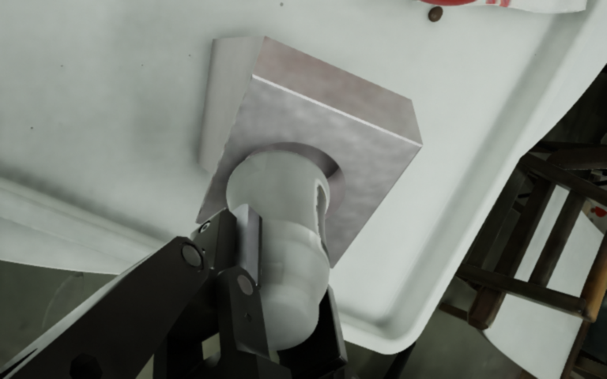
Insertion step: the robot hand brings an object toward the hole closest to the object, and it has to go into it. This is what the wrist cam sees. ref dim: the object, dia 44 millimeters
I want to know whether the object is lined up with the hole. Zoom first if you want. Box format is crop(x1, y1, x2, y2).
crop(140, 9, 510, 379)
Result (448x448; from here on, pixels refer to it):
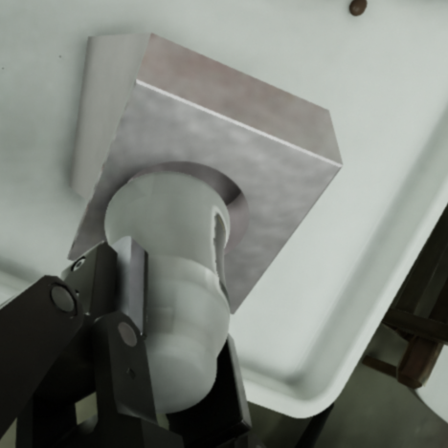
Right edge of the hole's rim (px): (248, 225)
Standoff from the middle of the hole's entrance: 6 mm
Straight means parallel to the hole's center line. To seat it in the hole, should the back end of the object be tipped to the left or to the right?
left
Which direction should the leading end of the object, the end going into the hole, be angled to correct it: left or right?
right
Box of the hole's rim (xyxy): [117, 161, 249, 264]
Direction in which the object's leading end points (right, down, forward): [-0.02, -0.55, 0.83]
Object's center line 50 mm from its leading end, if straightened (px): (149, 337)
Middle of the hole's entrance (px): (183, 216)
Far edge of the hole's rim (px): (175, 263)
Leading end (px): (167, 224)
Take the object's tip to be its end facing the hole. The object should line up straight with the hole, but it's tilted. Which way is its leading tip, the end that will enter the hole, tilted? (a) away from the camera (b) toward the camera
a
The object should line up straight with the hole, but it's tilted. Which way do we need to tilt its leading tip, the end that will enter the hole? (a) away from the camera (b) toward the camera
b
